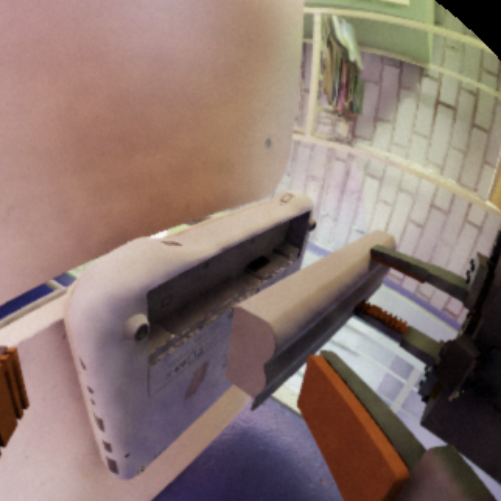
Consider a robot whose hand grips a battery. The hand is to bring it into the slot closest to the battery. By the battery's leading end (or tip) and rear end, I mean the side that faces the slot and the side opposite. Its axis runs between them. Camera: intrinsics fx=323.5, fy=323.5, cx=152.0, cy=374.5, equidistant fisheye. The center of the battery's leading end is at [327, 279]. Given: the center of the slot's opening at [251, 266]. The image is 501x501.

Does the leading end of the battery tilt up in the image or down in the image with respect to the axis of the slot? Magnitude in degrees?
1° down
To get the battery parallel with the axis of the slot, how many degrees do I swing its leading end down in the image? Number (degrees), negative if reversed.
-1
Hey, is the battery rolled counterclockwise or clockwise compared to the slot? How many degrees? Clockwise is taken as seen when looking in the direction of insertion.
1° clockwise
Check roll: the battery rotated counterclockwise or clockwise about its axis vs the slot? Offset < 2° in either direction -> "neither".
neither
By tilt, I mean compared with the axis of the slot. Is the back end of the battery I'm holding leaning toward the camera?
Yes.
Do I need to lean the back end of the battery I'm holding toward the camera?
No.
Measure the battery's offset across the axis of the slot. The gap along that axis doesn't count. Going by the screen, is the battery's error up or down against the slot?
The error is up on the screen.
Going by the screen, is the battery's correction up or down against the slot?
The correction is down on the screen.
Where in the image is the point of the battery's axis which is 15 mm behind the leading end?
[348, 289]
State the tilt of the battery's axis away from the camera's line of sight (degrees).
73
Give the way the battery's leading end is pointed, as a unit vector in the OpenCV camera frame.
[-0.63, -0.52, 0.58]
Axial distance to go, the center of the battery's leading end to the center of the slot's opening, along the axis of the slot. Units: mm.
51.2 mm
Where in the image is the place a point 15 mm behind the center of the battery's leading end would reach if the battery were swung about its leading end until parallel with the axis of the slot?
[348, 289]
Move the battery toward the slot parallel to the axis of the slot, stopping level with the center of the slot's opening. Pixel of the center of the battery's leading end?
[260, 248]
